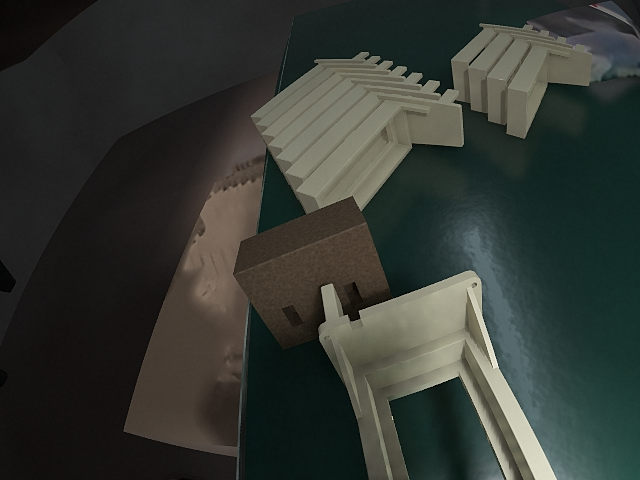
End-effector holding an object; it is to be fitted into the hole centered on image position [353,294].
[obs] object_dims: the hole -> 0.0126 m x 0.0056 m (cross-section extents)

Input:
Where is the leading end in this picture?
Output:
[331, 295]
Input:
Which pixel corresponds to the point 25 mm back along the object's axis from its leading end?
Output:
[339, 340]
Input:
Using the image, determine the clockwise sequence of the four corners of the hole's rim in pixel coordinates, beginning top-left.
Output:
[342, 286], [354, 281], [363, 301], [351, 306]
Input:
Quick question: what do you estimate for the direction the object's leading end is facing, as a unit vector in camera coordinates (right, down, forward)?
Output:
[-0.09, -0.50, 0.86]
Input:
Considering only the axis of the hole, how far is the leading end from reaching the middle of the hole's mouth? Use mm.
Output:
10 mm
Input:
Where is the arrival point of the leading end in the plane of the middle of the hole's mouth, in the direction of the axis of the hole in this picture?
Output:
[328, 281]
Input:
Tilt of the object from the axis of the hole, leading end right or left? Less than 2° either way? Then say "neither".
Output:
neither
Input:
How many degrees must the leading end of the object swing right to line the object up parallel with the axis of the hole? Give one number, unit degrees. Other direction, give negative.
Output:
-0.5
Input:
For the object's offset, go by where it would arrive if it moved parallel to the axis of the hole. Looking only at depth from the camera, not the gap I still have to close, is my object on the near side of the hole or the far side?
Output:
It's on the near side.
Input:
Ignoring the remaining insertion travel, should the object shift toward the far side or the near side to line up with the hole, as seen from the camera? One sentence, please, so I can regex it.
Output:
It should shift toward the far side.
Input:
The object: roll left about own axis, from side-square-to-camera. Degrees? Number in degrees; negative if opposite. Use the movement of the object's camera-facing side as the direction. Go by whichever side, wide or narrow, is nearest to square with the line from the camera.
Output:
10.3
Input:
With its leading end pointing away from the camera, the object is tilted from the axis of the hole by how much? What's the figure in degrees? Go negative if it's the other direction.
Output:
-1.8
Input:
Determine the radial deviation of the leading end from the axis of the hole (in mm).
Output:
14
